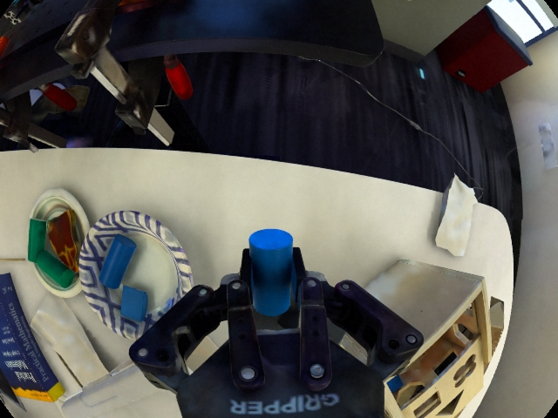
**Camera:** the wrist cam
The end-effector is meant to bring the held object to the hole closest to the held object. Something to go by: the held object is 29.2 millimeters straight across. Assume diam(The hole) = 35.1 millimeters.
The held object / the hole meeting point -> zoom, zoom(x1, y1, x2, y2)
zoom(190, 200, 350, 360)
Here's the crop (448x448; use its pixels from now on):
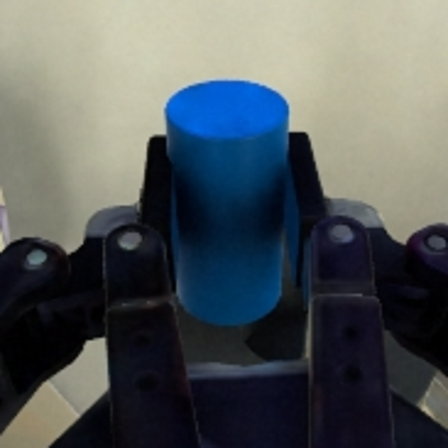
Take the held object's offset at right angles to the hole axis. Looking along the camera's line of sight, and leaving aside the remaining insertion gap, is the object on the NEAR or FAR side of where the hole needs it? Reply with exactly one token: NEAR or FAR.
NEAR
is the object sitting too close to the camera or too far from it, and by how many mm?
too close to the camera, 1.5 mm
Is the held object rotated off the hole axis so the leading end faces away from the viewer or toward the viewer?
toward
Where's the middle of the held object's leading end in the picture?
[229, 289]
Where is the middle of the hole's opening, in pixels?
[296, 321]
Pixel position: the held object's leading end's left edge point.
[177, 286]
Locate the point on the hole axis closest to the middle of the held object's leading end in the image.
[299, 287]
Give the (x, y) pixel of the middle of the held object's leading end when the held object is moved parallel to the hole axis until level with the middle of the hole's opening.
[230, 323]
